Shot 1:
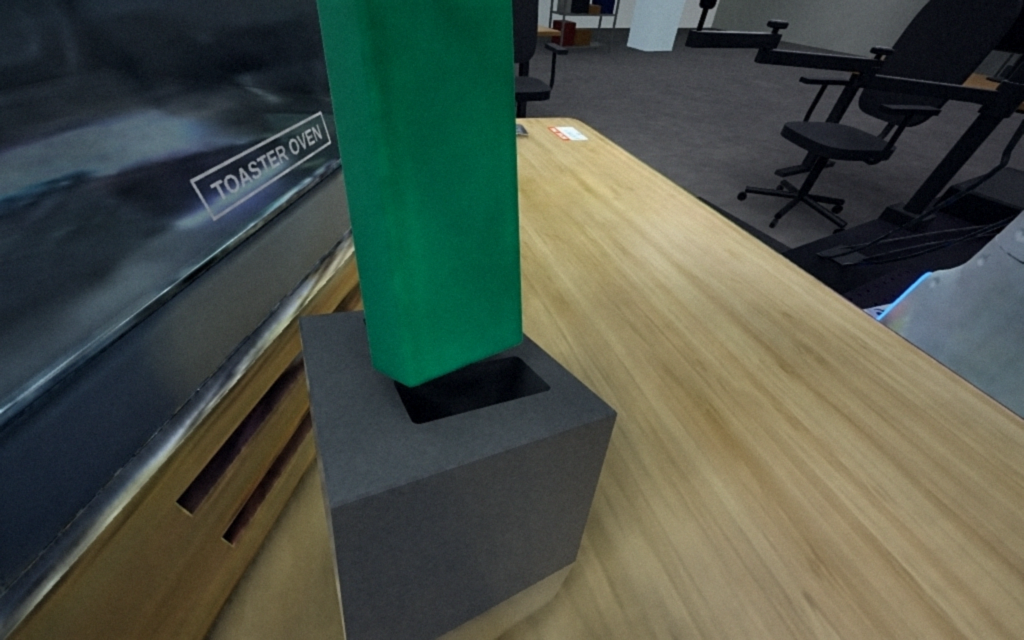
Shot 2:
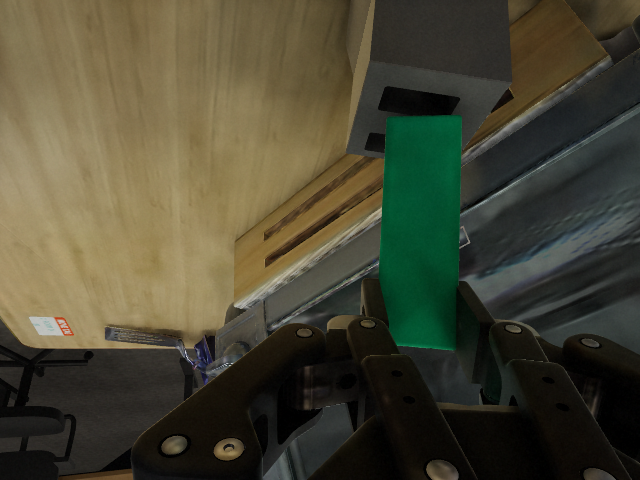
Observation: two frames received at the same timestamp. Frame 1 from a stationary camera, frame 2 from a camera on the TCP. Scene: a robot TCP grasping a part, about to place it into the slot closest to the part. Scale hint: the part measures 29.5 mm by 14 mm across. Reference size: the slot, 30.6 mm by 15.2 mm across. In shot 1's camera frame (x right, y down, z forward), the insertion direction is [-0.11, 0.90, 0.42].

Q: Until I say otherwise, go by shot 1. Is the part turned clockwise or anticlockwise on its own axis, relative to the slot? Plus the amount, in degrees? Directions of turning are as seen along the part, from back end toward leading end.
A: anticlockwise, 16 degrees
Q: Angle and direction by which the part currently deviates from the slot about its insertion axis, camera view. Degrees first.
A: 16° counterclockwise
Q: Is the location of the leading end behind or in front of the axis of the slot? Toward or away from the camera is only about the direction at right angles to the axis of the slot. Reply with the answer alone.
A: behind
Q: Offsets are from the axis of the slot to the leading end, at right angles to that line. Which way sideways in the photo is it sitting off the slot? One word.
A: left
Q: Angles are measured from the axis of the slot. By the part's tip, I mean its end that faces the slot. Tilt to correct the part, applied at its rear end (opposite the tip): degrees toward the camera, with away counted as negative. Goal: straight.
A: 9°
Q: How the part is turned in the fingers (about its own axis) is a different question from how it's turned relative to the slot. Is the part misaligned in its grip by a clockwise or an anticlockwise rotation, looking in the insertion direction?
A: Anticlockwise
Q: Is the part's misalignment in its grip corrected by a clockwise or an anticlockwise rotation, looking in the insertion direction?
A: Clockwise
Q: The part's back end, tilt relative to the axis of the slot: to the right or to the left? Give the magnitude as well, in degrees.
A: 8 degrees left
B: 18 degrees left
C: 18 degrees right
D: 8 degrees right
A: A
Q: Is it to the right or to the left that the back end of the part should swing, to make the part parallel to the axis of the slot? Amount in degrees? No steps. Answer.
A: right, 8 degrees
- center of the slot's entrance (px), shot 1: (474, 384)
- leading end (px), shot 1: (453, 356)
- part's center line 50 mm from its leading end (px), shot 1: (429, 84)
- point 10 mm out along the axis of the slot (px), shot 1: (477, 343)
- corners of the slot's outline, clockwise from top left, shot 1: (391, 380), (517, 355), (553, 389), (413, 425)
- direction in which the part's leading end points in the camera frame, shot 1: [0.04, 0.96, 0.28]
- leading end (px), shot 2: (423, 122)
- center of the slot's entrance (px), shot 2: (417, 103)
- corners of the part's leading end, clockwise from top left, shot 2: (386, 115), (462, 113), (458, 128), (388, 129)
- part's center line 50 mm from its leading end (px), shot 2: (419, 241)
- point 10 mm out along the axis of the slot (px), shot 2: (416, 124)
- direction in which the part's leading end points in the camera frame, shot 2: [0.07, -0.98, 0.16]
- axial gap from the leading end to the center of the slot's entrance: 0.57 cm
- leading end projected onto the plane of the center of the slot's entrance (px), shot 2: (423, 110)
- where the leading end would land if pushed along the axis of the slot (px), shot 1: (452, 379)
